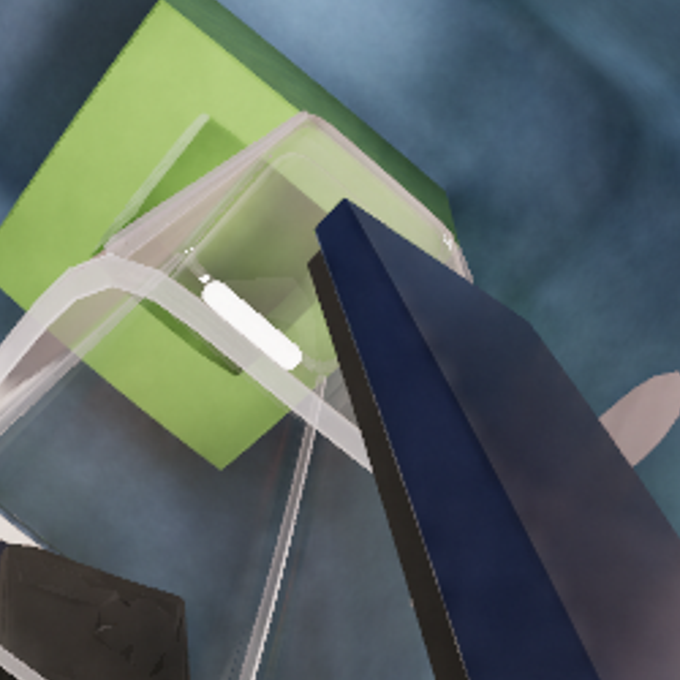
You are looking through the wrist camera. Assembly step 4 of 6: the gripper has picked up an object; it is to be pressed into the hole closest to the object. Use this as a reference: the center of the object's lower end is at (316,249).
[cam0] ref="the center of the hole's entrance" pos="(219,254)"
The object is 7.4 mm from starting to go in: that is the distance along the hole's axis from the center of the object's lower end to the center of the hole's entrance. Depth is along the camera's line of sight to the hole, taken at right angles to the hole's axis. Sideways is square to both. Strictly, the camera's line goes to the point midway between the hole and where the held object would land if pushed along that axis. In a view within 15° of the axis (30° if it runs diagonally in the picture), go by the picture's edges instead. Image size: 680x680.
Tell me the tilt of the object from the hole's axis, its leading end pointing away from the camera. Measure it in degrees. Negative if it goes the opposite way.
+1

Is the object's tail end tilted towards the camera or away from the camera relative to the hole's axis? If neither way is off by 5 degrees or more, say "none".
none

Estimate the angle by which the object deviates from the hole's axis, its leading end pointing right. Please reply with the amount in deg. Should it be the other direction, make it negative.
+1

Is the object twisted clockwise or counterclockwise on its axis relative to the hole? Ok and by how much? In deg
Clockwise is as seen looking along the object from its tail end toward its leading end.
1 degree clockwise

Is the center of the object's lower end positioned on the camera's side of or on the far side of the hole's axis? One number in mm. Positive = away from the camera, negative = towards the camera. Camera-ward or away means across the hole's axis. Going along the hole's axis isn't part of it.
-13.4

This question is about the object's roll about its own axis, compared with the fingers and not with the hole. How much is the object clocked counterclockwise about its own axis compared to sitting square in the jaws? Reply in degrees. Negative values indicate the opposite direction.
0

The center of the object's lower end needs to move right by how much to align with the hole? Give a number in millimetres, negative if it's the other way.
-17.1

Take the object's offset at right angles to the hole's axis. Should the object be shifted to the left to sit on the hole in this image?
Yes
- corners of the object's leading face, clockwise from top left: (304,100), (466,243), (324,379), (173,251)
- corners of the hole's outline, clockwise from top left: (202,107), (368,247), (234,381), (85,257)
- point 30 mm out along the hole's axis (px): (178,315)
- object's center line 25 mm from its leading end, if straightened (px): (299,303)
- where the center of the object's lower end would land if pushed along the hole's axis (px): (320,236)
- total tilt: 1 degree
